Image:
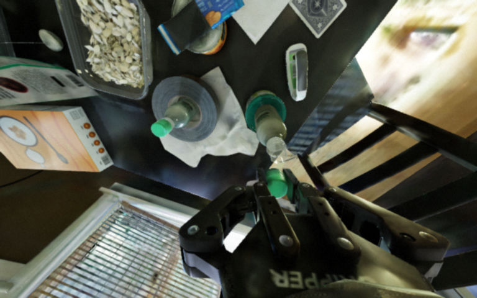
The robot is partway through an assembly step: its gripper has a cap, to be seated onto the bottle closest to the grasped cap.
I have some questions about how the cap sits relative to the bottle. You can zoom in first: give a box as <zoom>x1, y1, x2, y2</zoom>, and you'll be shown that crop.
<zoom>230, 130, 330, 230</zoom>
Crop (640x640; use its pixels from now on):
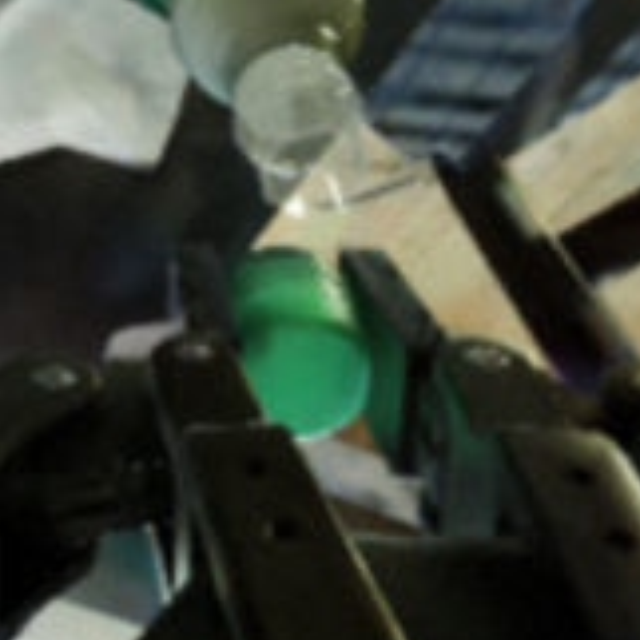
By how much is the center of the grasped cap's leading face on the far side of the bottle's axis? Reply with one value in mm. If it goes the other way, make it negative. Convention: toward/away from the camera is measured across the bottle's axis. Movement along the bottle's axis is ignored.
13.9
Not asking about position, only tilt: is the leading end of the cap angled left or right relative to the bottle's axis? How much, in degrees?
2 deg left
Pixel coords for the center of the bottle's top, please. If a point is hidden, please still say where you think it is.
(315, 172)
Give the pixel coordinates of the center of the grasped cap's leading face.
(275, 304)
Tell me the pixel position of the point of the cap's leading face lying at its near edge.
(259, 247)
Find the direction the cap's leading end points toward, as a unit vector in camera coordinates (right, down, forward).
[0.06, -0.43, 0.90]
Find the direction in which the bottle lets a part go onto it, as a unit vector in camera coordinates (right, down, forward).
[0.06, -0.51, 0.86]
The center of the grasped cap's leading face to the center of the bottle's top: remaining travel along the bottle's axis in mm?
17.1 mm
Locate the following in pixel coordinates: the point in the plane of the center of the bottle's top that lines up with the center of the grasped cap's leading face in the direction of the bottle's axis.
(262, 244)
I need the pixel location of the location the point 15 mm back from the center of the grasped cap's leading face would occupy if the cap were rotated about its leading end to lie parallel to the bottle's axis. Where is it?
(288, 366)
